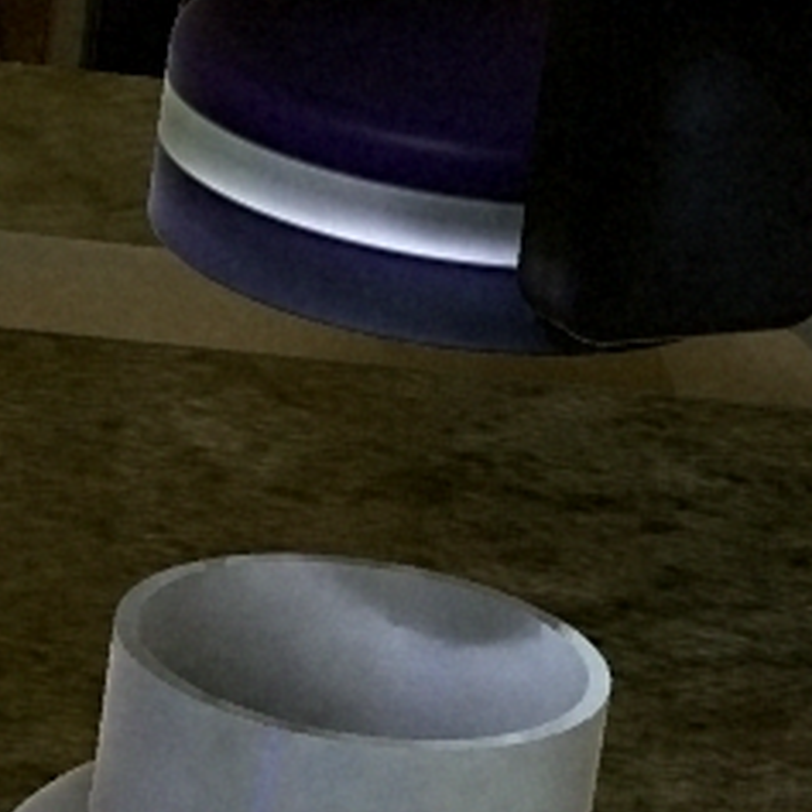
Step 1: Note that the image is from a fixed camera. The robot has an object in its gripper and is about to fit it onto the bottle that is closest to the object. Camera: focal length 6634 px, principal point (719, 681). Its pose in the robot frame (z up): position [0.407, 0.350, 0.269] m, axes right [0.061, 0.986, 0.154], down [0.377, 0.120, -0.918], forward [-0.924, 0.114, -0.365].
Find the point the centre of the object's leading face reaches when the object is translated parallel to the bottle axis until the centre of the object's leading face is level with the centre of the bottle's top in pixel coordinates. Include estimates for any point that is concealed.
(388, 645)

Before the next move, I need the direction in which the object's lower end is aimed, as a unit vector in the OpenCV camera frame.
[-0.15, 0.92, 0.37]

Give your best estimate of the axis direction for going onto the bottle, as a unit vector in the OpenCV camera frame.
[-0.15, 0.92, 0.36]

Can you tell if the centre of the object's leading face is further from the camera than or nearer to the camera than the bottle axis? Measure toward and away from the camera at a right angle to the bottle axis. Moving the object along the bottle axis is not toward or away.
further

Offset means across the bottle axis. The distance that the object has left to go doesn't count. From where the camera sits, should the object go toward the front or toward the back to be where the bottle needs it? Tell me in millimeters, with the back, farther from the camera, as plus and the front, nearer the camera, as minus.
-1 mm

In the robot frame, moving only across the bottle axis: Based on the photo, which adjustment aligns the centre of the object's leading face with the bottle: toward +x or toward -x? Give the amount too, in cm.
+x, 0.1 cm

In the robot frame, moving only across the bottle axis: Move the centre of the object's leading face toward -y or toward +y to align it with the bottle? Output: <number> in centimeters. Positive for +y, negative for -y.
-0.2

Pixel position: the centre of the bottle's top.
(364, 648)

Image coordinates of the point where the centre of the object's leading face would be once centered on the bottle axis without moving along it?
(421, 254)

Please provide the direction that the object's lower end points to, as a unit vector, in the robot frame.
[0.00, 0.01, -1.00]

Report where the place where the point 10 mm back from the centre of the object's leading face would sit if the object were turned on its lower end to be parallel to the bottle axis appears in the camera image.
(467, 110)

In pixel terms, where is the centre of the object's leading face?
(446, 253)

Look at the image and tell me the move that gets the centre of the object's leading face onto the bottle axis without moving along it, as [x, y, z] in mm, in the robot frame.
[1.0, -1.7, 0.0]

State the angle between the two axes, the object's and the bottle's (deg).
0°
